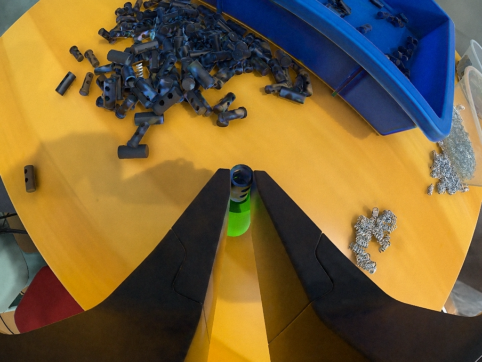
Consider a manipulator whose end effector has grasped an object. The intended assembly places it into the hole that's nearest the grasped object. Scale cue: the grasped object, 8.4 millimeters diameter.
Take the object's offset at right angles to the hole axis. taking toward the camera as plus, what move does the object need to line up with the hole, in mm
-1.9 mm

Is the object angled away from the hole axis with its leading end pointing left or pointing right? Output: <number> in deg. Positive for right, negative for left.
-2

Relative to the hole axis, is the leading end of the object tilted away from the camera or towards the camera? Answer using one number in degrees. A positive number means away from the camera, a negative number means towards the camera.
+9

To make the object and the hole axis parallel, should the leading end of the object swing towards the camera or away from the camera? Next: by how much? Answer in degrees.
9° towards

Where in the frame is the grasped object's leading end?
[237, 192]

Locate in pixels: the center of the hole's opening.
[237, 192]

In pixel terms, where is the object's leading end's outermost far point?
[238, 182]

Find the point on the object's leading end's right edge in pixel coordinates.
[247, 193]

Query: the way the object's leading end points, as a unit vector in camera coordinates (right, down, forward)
[-0.09, 0.36, 0.93]

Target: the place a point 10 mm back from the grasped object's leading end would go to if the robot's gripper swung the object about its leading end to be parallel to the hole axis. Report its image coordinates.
[239, 179]

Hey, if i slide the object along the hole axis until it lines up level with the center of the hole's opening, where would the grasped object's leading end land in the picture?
[236, 196]
